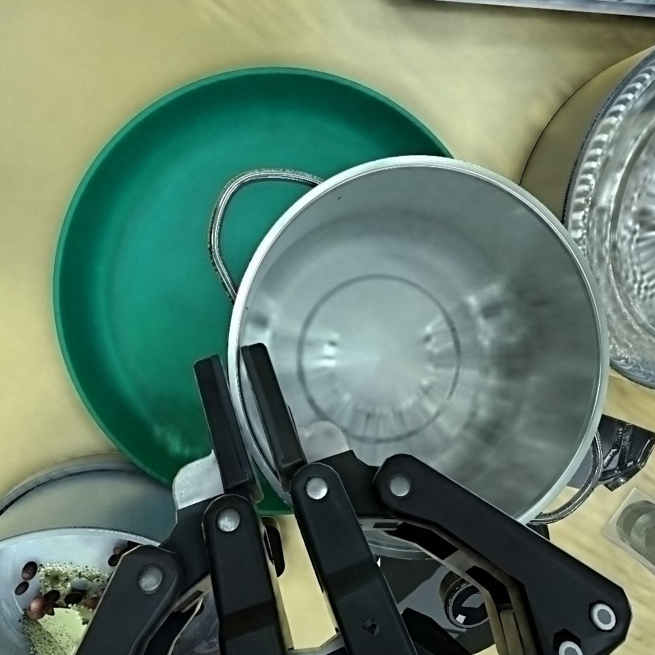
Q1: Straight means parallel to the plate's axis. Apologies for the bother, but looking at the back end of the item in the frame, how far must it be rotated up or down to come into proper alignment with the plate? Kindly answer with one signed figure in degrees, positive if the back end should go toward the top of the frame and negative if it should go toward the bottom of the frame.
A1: -13°
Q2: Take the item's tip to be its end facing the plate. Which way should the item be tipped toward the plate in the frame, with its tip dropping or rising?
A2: rising
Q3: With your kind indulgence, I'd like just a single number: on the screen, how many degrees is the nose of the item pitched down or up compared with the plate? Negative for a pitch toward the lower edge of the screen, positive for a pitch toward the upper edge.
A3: -13°
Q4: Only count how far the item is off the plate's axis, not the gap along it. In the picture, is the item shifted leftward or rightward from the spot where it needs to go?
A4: It's shifted rightward.
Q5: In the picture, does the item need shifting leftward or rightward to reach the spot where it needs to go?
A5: It needs shifting leftward.
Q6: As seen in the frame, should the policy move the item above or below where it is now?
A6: Above
